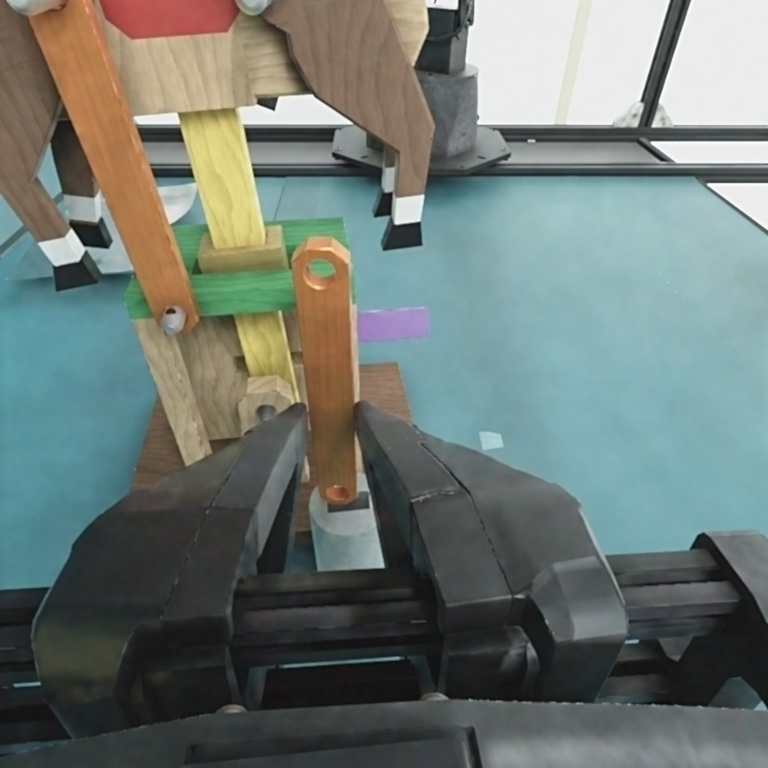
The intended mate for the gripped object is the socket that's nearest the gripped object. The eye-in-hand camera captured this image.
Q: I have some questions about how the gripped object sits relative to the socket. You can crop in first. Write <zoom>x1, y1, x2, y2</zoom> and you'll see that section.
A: <zoom>260, 420, 390, 550</zoom>
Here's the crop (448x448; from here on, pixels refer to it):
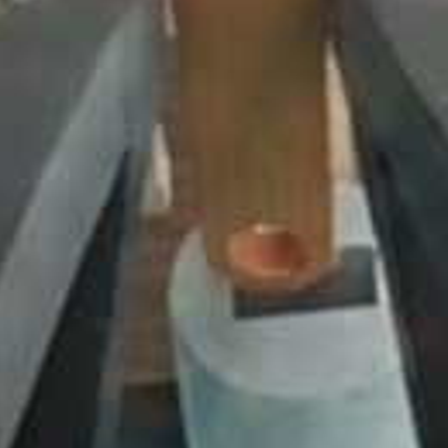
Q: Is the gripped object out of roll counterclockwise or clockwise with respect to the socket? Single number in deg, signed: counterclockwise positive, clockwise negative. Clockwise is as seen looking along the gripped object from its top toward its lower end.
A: -8
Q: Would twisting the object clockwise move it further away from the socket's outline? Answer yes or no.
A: Yes
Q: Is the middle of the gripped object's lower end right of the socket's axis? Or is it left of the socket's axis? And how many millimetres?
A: 3.1 mm left
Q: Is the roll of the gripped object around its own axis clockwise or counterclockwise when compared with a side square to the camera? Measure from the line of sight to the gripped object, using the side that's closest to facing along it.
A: Clockwise
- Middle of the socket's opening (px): [302, 281]
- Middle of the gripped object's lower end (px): [273, 268]
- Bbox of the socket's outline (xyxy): [225, 243, 381, 321]
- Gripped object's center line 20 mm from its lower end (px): [264, 151]
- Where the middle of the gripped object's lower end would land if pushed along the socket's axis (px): [275, 286]
